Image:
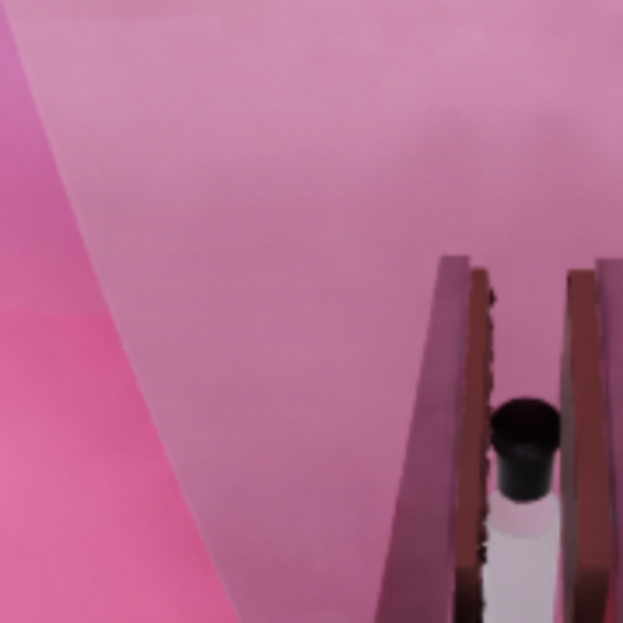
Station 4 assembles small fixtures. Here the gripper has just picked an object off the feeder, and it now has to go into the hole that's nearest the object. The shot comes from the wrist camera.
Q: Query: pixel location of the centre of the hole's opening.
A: (522, 510)
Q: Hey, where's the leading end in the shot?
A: (524, 481)
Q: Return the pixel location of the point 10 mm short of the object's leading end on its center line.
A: (526, 429)
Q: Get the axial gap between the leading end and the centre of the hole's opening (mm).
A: 2.7
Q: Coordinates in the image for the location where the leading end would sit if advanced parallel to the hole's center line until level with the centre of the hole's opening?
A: (523, 495)
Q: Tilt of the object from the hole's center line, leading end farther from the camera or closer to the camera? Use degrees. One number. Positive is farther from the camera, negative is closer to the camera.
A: 3.4
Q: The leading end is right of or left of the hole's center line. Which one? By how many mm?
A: 0.0 mm
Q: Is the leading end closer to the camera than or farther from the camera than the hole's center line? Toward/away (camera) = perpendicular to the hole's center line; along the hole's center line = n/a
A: farther
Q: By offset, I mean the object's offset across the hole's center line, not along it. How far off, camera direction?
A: 2.5 mm too far from the camera.
